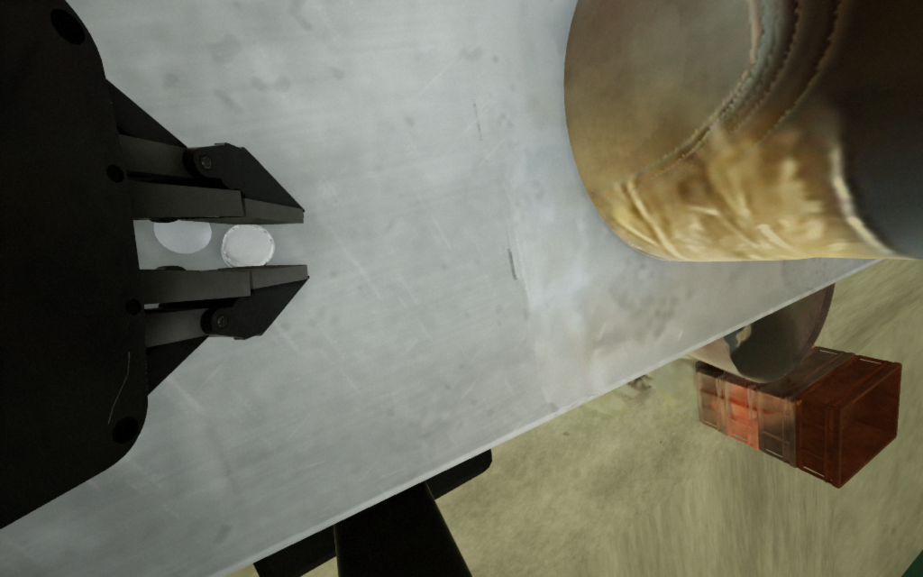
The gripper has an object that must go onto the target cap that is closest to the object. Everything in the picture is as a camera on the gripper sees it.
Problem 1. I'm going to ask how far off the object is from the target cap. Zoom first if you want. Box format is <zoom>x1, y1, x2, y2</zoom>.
<zoom>170, 160, 300, 290</zoom>
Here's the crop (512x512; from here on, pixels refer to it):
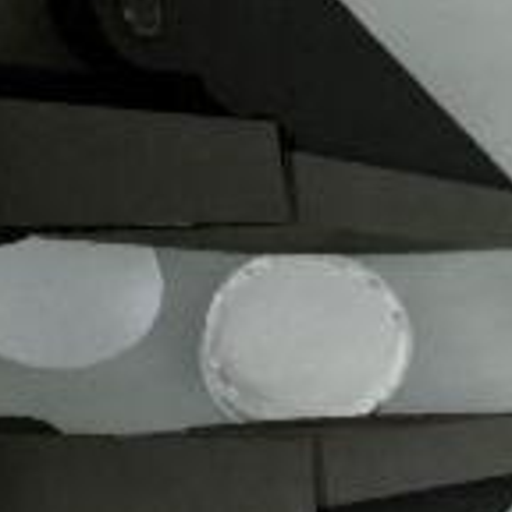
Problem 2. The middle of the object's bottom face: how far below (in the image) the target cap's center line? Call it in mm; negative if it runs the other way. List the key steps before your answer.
Leading end at x=312, y=337, target cap at x=298, y=360
Gap along the axis ≈ 6.1 mm
Pushed straight on, it lands at x=320, y=336
Its miss has a component of 23.6 px up in the image
Scale that way ≈ 8.81 px/mm
Offset = 23.6 / 8.81 = 2.7 mm
=> -2.7
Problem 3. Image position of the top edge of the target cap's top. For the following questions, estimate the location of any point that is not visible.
x=291, y=274
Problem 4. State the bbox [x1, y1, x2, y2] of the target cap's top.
[198, 275, 394, 444]
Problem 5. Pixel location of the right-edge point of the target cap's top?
x=394, y=358
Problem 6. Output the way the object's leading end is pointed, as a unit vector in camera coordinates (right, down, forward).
[-0.45, -0.14, 0.88]
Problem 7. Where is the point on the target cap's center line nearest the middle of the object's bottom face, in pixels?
x=290, y=362
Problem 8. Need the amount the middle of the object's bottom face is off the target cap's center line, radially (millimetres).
3.6 mm
